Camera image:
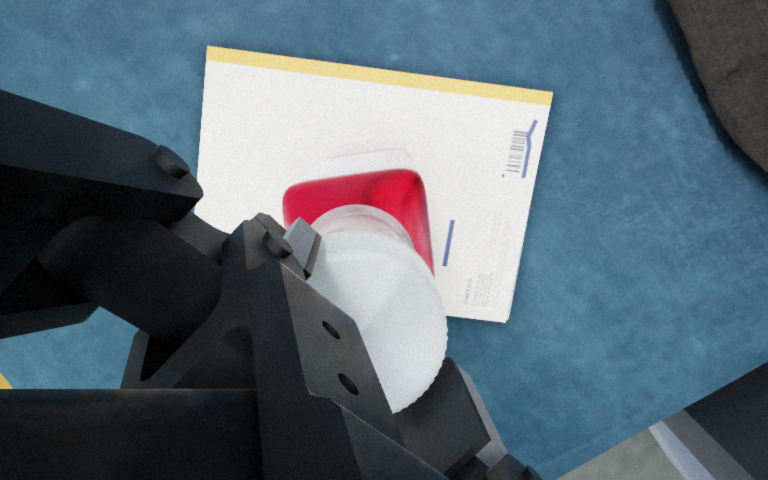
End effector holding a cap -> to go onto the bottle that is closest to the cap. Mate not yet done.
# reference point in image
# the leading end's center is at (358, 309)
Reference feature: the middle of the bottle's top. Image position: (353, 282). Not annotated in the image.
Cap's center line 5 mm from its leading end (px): (357, 317)
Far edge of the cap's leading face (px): (347, 384)
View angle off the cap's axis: 21°
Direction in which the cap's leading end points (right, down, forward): [-0.01, -0.24, 0.97]
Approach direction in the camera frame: [0.00, -0.22, 0.97]
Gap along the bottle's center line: 0.0306 m
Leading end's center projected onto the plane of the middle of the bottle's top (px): (362, 274)
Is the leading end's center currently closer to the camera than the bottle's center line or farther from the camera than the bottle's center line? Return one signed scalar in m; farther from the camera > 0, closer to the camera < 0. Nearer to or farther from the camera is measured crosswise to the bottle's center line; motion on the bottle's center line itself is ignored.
-0.0026
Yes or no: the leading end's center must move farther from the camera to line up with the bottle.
Yes
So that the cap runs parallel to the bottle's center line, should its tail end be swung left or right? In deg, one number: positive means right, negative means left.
0
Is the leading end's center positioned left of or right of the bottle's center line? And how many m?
Right, 0.0023 m
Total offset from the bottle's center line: 0.0035 m
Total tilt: 1°
